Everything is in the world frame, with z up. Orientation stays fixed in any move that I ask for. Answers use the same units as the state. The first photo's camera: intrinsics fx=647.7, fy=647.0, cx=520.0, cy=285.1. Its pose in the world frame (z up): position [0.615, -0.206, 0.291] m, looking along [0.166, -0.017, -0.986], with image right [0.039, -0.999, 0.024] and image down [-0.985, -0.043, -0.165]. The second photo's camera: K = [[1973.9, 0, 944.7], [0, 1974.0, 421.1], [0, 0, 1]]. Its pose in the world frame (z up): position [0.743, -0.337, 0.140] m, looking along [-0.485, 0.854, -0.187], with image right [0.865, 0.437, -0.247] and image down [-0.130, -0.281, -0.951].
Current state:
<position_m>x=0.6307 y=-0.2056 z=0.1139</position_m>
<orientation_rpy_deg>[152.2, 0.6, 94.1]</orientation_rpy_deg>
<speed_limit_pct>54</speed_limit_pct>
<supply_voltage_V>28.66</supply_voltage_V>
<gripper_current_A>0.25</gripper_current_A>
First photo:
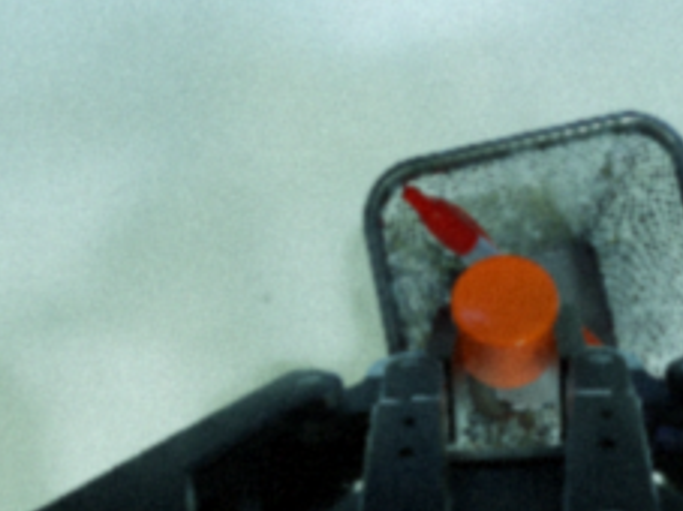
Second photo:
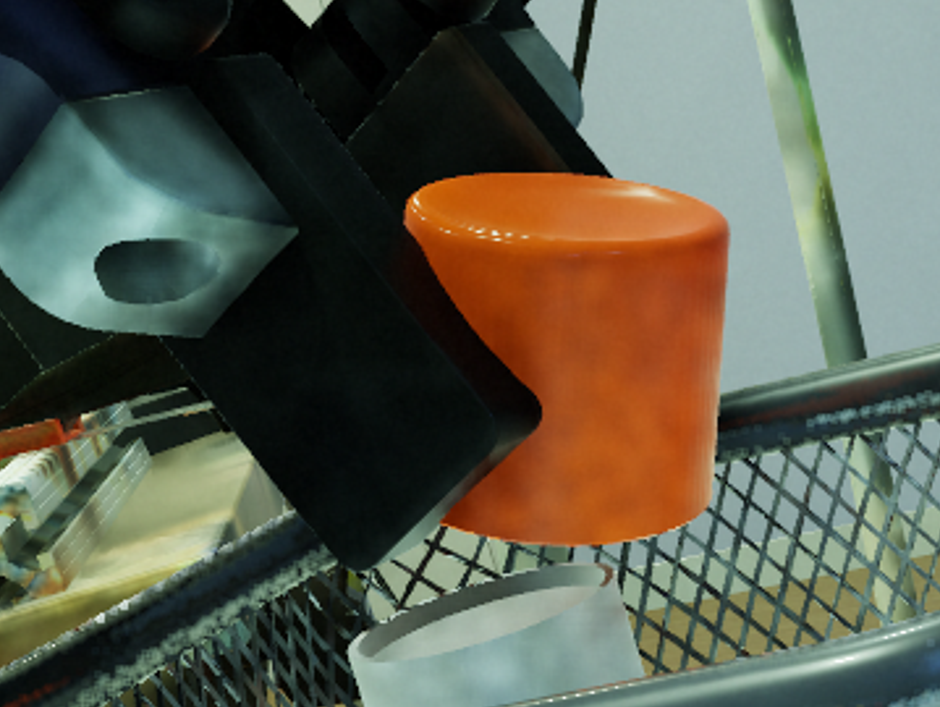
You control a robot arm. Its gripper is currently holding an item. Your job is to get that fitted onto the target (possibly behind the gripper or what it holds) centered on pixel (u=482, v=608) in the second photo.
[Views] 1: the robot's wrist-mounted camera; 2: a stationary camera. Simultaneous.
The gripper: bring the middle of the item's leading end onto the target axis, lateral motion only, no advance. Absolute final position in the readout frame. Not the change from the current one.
x=0.6241 y=-0.2119 z=0.1139
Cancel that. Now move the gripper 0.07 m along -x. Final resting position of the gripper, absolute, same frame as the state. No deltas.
x=0.5607 y=-0.2056 z=0.1139
